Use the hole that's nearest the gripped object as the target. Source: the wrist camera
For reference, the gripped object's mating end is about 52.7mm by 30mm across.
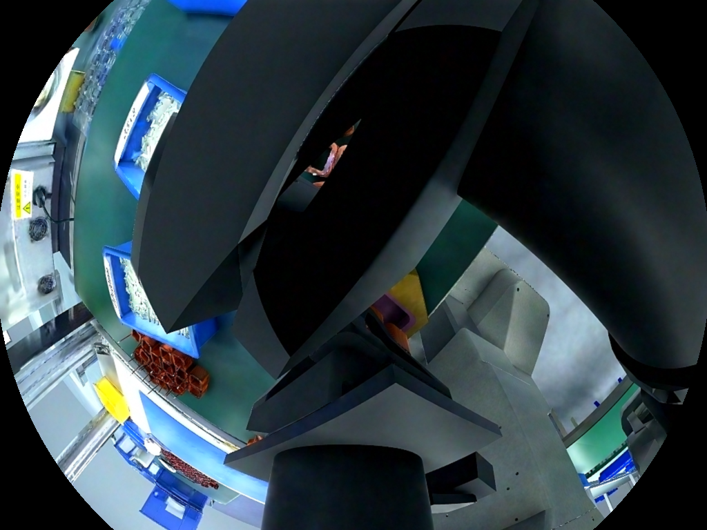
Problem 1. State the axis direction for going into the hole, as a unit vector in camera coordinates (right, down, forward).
[0.10, -0.32, 0.94]
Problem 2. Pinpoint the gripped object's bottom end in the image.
(372,330)
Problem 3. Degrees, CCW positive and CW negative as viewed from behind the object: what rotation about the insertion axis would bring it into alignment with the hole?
1.8°
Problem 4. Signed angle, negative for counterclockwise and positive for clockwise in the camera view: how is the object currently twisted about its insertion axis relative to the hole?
1.8°
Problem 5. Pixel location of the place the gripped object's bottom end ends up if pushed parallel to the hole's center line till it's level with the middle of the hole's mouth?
(373,309)
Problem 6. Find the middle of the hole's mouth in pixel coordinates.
(379,311)
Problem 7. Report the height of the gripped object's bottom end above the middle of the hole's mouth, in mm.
32.7 mm
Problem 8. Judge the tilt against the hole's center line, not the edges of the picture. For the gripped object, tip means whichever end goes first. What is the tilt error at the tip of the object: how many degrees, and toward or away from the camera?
2.9° toward the camera
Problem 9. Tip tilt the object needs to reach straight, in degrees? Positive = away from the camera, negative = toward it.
+2.9°
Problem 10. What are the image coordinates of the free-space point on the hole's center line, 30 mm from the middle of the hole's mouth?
(379,330)
